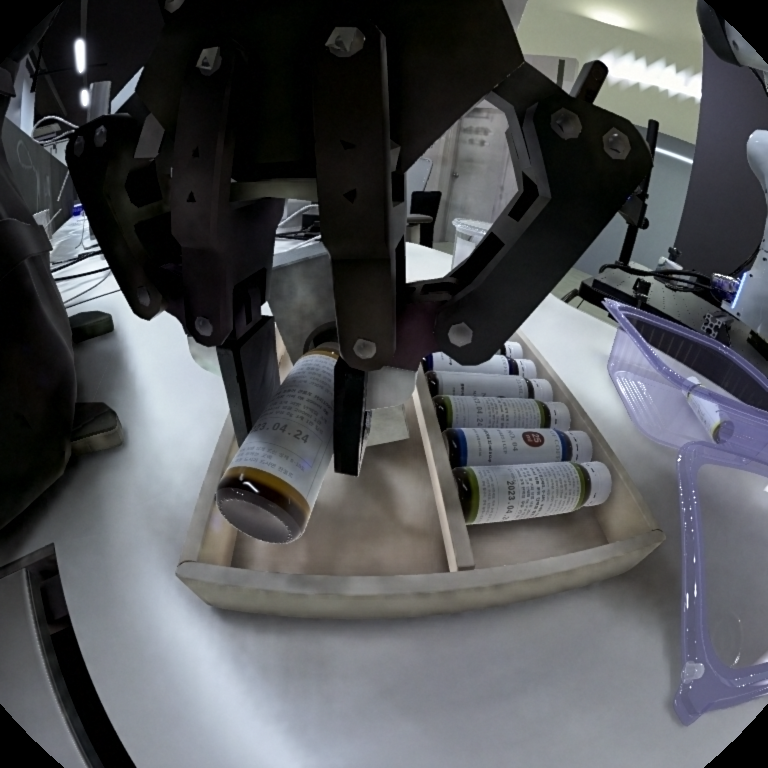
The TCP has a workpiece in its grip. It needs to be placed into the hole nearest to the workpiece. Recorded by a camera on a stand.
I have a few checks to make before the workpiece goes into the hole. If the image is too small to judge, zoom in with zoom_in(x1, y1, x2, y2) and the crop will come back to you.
zoom_in(180, 270, 470, 560)
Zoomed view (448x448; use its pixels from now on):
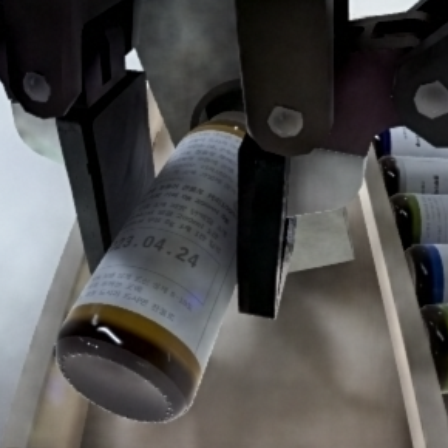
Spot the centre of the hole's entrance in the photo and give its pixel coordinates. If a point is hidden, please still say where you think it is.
(248, 131)
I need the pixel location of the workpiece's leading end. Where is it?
(238, 143)
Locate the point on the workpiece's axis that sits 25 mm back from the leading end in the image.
(205, 205)
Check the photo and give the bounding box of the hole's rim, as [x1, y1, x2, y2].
[198, 86, 298, 173]
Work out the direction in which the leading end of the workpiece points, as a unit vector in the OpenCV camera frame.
[0.17, -0.57, 0.80]
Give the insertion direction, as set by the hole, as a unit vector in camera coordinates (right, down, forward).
[-0.06, -0.57, 0.82]
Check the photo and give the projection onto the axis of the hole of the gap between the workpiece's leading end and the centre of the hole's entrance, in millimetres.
2 mm
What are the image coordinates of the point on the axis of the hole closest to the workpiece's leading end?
(247, 136)
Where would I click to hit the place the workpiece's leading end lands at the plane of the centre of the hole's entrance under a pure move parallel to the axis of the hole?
(238, 138)
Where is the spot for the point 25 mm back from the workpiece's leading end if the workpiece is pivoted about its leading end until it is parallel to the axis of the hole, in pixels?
(231, 205)
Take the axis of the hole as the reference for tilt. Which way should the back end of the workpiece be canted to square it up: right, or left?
It should be canted right.
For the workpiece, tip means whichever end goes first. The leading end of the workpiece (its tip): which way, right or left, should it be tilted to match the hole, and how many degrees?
Left, 13°
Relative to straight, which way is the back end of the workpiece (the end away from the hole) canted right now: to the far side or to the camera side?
Far side
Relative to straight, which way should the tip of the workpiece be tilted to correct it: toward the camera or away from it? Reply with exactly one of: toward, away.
away
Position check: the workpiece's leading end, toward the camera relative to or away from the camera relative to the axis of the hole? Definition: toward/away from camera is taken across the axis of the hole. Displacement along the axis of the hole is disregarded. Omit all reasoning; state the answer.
away
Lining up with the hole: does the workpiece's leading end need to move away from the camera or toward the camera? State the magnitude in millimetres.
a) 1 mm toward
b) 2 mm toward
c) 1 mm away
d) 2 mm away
b
